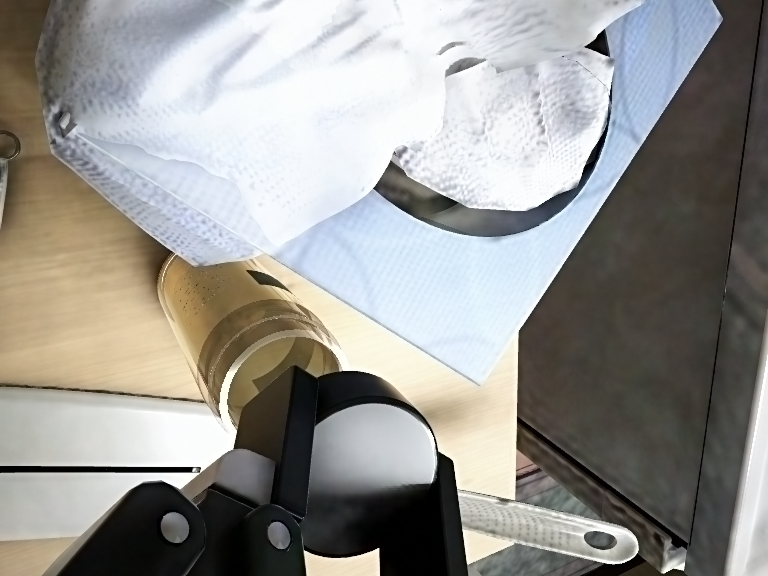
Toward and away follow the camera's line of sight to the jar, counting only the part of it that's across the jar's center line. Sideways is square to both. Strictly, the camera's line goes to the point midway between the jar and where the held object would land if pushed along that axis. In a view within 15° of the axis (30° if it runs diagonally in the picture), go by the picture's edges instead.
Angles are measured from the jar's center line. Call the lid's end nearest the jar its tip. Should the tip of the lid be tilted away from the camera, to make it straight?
No

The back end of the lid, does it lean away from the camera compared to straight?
No

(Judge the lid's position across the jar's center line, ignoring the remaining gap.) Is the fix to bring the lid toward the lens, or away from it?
Toward the lens, 10.9 mm.

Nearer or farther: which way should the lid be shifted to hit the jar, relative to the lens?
Nearer

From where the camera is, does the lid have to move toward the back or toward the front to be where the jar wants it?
front

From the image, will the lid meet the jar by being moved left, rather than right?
Yes

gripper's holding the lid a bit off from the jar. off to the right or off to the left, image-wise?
to the right

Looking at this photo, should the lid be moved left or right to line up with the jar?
It should be moved left.
